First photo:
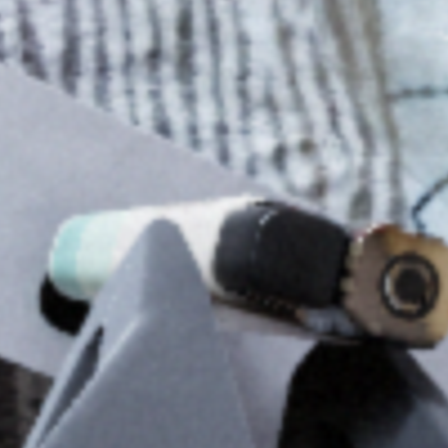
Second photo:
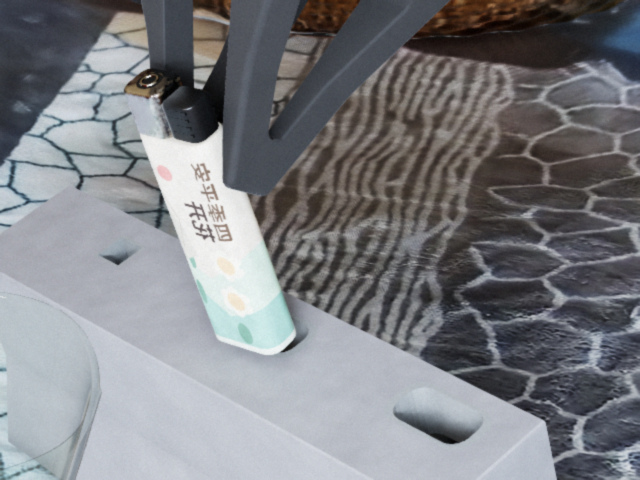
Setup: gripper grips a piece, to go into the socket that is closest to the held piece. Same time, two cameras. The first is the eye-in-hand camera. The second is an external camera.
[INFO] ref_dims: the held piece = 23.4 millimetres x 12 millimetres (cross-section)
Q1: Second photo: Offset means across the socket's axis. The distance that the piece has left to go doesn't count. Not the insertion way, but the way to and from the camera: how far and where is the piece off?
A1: 4.4 mm too close to the camera

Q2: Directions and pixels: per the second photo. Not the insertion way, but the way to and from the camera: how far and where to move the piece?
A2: 4.4 mm farther from the camera

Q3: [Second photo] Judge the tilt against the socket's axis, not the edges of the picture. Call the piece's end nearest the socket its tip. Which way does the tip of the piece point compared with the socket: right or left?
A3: Right

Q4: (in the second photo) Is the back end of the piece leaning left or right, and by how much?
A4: Left, 3.0°

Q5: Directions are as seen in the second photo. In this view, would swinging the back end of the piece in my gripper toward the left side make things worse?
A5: Yes

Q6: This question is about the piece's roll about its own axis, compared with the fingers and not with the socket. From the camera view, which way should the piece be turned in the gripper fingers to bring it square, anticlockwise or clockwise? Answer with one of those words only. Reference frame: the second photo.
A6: clockwise

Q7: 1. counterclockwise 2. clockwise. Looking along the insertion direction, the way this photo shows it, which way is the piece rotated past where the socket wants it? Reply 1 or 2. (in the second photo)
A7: 1

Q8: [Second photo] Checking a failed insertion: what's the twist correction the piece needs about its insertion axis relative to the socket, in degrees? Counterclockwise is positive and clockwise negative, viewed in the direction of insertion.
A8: -7.3°

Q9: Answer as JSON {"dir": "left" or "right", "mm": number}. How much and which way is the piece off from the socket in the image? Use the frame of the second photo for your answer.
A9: {"dir": "left", "mm": 3.4}

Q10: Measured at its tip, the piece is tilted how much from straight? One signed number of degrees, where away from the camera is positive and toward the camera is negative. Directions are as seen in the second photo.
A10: -2.1°

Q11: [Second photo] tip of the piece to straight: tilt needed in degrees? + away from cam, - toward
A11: +2.1°

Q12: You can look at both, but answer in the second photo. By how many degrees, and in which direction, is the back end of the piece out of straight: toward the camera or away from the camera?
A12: 2.1°, away from the camera
